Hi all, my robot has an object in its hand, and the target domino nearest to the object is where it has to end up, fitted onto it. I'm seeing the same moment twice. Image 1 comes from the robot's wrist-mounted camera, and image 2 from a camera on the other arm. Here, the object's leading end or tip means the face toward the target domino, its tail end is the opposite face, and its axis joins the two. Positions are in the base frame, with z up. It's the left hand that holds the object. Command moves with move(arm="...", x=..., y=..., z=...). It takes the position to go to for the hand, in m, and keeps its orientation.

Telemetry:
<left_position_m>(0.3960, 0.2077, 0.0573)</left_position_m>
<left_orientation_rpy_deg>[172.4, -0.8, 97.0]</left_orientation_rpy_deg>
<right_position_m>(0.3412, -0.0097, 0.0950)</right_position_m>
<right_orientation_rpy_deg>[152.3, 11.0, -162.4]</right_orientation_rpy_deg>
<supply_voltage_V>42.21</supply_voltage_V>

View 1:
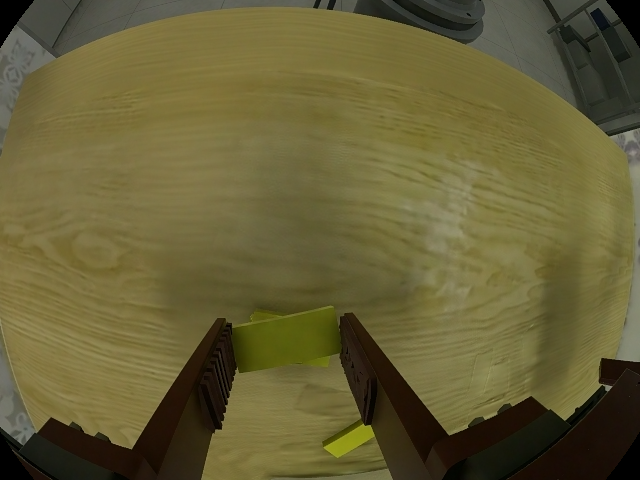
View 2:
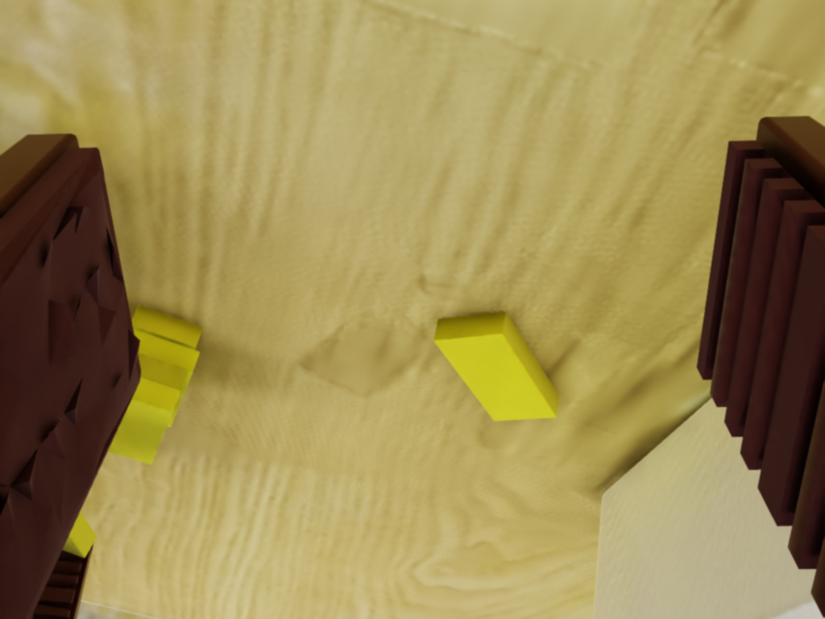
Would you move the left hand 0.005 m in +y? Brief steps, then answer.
Now at (0.3960, 0.2077, 0.0573)
Move by (0.0000, 0.0050, 0.0000)
x: 0.3960 + 0.0000 = 0.3960
y: 0.2077 + 0.0050 = 0.2127
z: 0.0573 + 0.0000 = 0.0573
=> move(arm="left", x=0.3960, y=0.2127, z=0.0573)
